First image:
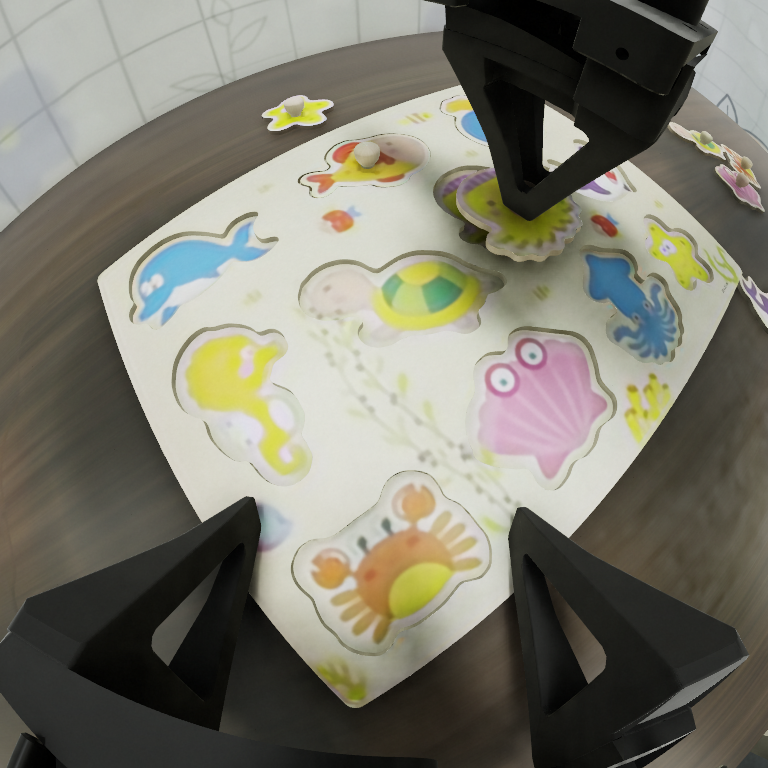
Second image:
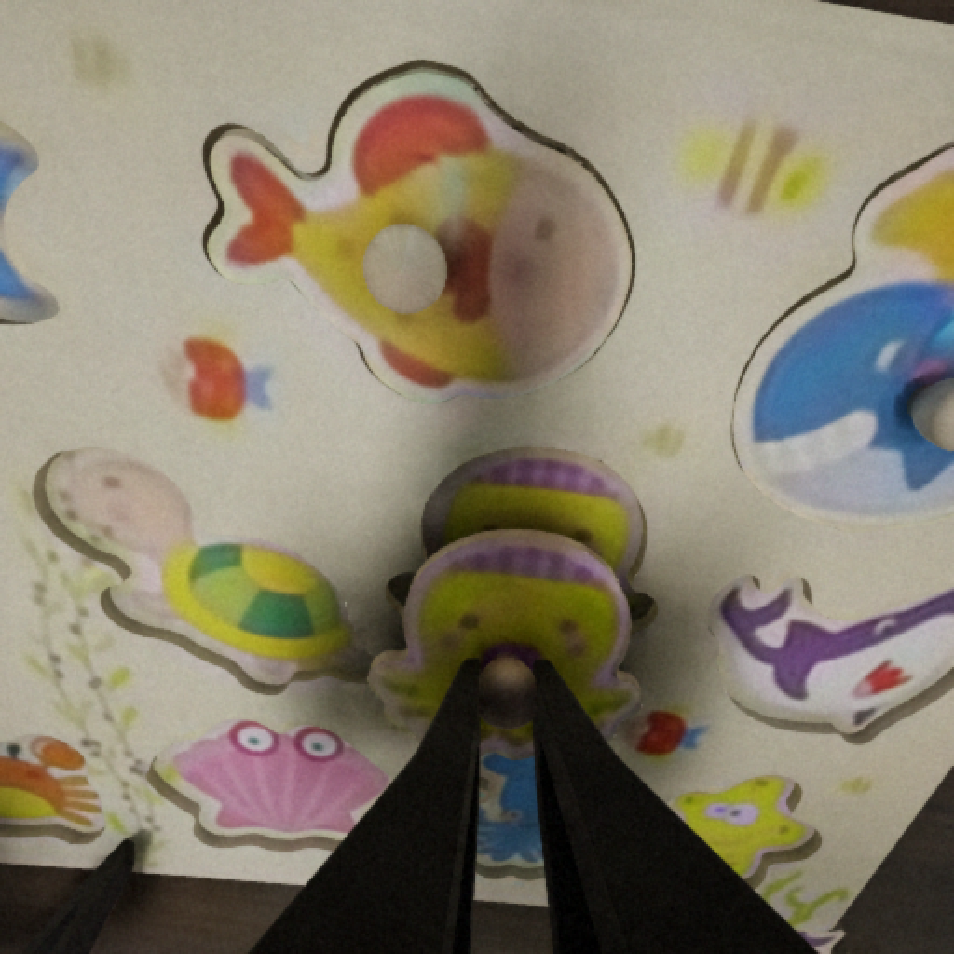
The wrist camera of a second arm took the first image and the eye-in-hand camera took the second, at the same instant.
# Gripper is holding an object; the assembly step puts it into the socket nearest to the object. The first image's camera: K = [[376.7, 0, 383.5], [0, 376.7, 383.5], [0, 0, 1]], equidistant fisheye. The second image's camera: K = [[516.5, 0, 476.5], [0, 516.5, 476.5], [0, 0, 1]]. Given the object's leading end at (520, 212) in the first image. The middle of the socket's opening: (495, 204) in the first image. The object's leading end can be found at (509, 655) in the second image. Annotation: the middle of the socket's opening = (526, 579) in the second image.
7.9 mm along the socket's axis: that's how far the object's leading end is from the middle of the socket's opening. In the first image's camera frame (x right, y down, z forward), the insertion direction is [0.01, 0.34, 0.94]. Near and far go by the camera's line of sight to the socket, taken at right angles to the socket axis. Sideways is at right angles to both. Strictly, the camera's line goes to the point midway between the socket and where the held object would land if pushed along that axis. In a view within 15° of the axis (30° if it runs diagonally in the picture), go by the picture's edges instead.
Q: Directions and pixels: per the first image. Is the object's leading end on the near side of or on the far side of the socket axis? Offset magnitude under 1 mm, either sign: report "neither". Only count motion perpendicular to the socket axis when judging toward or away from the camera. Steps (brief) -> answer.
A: The first image: leading end at (520, 212), socket at (495, 204)
The second image: leading end at (509, 655), socket at (526, 579)
Let g be the gap along the axis, d the offset away from the first image's camera, and s the offset to the right in the first image
s ≈ 12.1 mm
In the first image it looks 0.1 mm out along the axis: 0.76 g + 0.64 d - 0.03 s = 0.1
In the second image it looks -6.3 mm across the axis (right is positive): 0.98 d + 0.18 s = -6.3
Solving: g = 7.9 mm, d = -8.7 mm
So: Near side
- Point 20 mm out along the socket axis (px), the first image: (505, 172)
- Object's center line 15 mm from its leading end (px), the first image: (527, 187)
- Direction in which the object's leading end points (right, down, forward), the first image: [0.08, 0.37, 0.92]
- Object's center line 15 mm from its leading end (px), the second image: (512, 707)
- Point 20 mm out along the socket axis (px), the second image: (536, 642)
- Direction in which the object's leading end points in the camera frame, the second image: [0.02, -0.33, 0.94]
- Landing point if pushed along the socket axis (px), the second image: (507, 631)
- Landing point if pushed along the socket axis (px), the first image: (516, 224)
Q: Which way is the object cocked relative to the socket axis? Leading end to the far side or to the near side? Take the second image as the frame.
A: Far side
